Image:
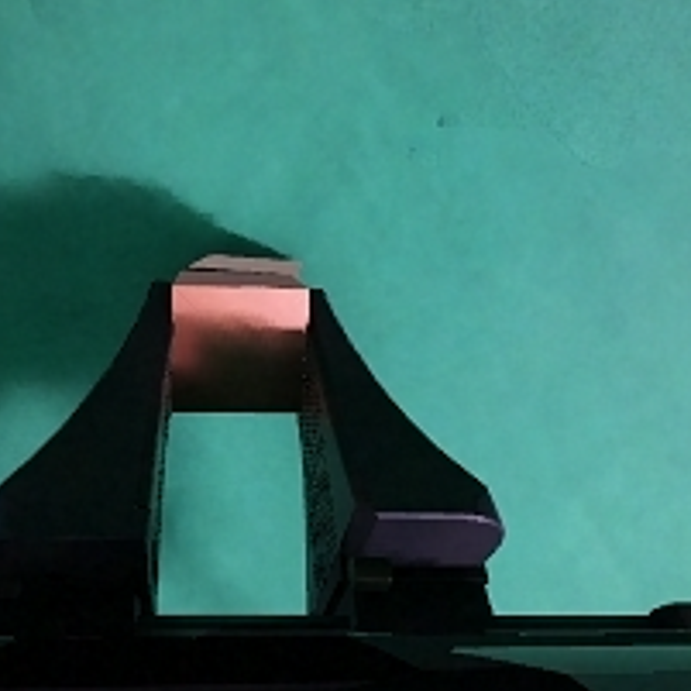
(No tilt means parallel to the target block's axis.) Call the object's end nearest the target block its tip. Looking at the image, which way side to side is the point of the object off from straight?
Left
